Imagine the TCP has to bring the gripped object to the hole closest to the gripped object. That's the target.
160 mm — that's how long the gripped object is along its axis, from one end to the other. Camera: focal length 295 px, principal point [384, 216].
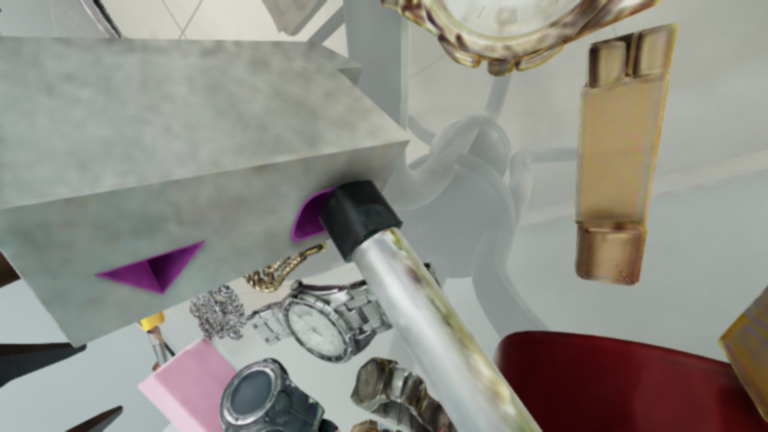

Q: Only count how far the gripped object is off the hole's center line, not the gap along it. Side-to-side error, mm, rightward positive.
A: 6 mm
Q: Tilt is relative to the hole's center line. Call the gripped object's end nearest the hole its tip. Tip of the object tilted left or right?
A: Right
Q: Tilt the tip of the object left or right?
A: Left
